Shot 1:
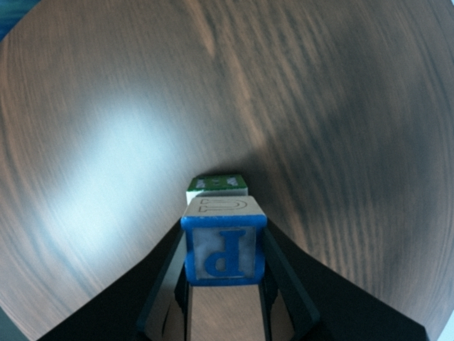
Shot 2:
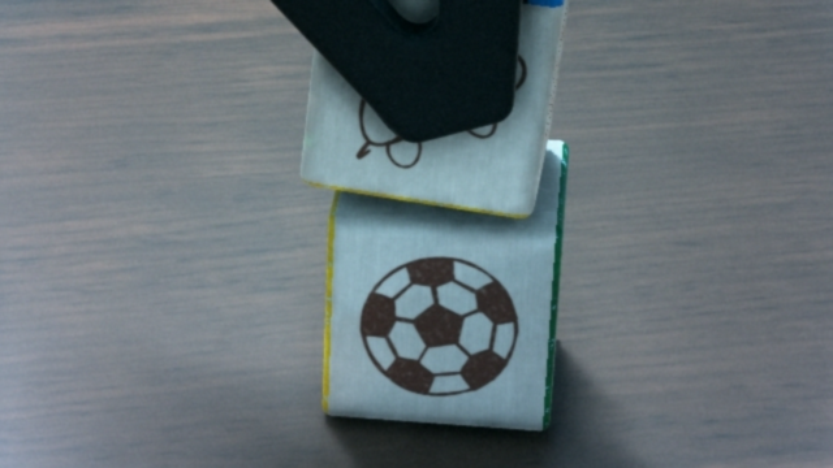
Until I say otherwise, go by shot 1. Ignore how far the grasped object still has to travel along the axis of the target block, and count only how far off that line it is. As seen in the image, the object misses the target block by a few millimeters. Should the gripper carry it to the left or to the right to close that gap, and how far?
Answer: To the left, 1.8 mm
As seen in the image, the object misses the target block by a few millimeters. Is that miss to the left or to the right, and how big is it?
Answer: To the right, 1.8 mm
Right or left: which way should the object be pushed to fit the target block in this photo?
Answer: It should be pushed to the left.
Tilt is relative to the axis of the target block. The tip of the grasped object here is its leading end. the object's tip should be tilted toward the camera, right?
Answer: yes
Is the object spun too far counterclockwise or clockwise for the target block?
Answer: Clockwise
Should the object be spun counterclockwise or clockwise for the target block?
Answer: Counterclockwise
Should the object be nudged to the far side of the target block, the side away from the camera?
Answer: No
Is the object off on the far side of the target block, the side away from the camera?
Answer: Yes
